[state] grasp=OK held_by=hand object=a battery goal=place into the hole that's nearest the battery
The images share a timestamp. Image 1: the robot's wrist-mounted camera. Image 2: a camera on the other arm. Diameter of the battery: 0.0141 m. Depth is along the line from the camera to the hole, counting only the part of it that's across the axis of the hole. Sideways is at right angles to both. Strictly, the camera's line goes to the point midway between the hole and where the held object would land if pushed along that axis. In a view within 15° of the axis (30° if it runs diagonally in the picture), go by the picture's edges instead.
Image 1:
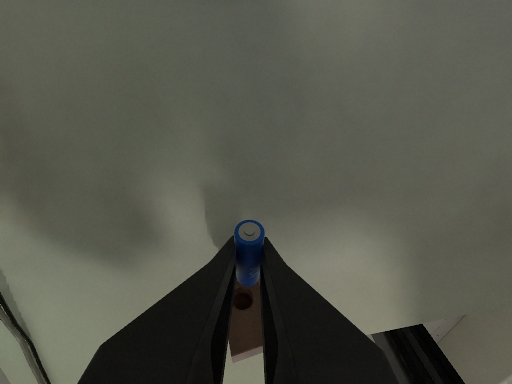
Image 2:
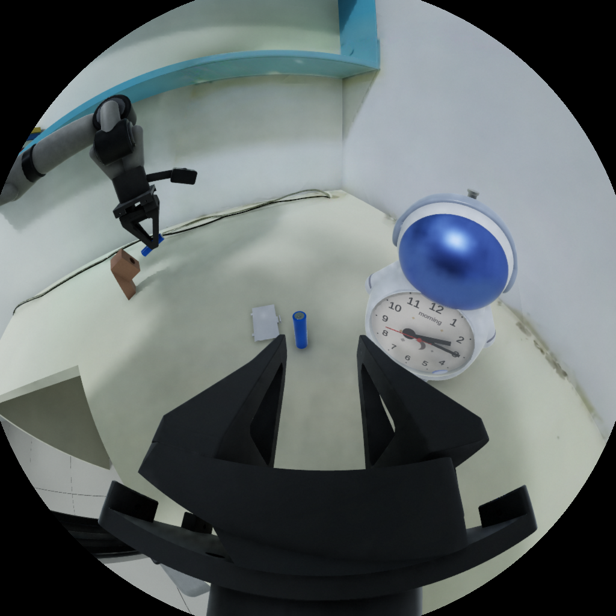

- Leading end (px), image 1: (247, 275)
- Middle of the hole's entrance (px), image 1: (242, 297)
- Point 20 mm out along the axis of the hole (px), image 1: (242, 287)
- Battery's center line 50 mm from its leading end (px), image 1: (249, 230)
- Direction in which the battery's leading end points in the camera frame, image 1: [-0.04, 0.70, 0.72]
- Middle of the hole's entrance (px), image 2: (132, 260)
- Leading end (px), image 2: (143, 254)
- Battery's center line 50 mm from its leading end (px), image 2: (162, 235)
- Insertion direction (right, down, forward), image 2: [-0.80, 0.59, -0.09]
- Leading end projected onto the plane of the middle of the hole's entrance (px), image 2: (133, 263)
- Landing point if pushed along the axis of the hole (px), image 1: (247, 290)
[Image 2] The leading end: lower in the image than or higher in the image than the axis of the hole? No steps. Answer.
Lower
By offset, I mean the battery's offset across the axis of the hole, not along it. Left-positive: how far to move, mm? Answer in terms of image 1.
3.0 mm
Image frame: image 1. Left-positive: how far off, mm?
-3.0 mm
